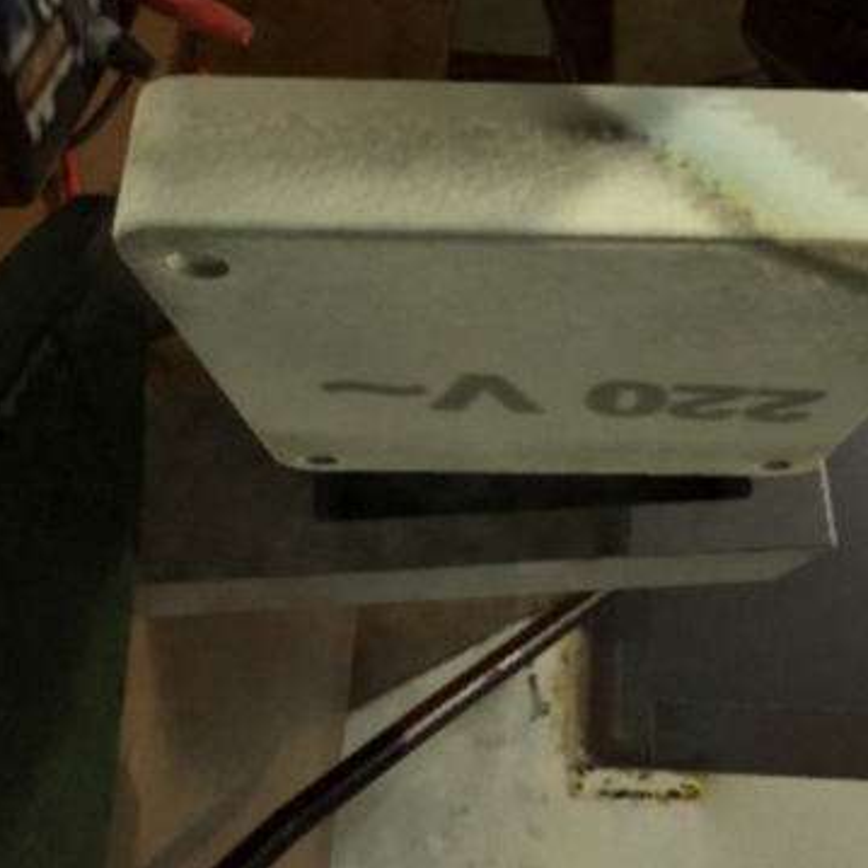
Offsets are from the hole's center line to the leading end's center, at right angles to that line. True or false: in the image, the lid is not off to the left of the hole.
True
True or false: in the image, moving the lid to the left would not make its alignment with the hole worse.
True
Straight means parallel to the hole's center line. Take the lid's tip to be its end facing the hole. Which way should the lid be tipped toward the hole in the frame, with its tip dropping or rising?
rising
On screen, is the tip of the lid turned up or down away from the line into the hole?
down
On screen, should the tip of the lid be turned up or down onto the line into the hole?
up
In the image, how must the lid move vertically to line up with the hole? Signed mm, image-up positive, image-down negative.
+3 mm
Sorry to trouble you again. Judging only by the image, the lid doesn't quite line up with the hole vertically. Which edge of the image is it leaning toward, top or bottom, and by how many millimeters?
Bottom, 3 mm
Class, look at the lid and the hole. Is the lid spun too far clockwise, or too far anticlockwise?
clockwise
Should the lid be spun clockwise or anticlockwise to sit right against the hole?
anticlockwise
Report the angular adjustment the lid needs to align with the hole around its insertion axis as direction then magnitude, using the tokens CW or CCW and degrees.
CCW 3.7
